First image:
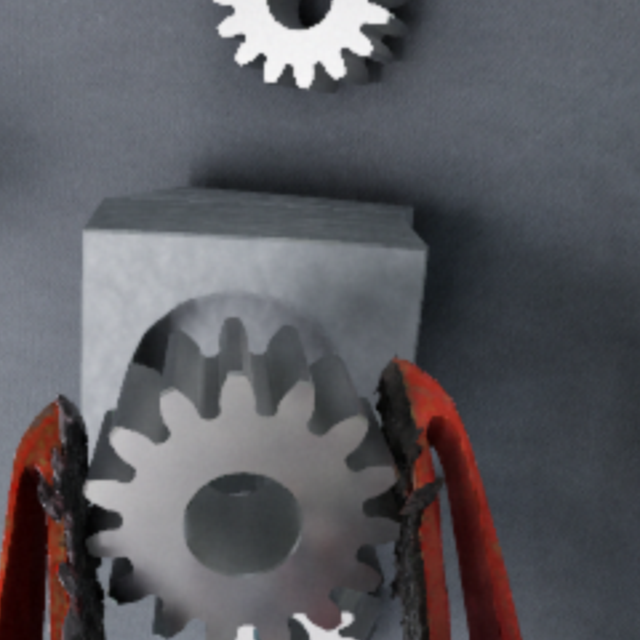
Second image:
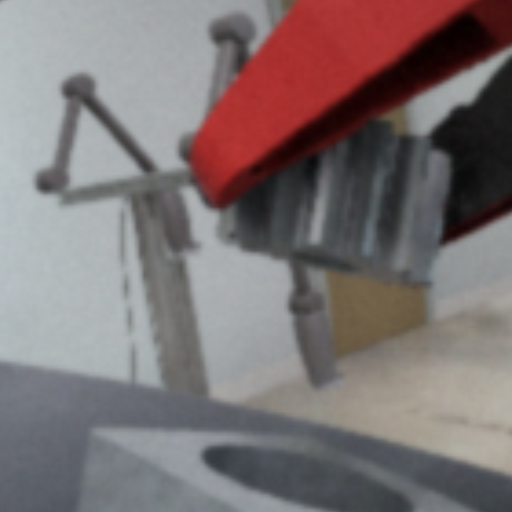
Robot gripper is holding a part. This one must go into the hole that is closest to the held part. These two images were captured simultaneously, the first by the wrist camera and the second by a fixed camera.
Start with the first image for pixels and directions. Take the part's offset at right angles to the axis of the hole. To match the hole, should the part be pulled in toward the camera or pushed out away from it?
Pushed out

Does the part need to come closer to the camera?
No.

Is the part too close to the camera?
Yes.
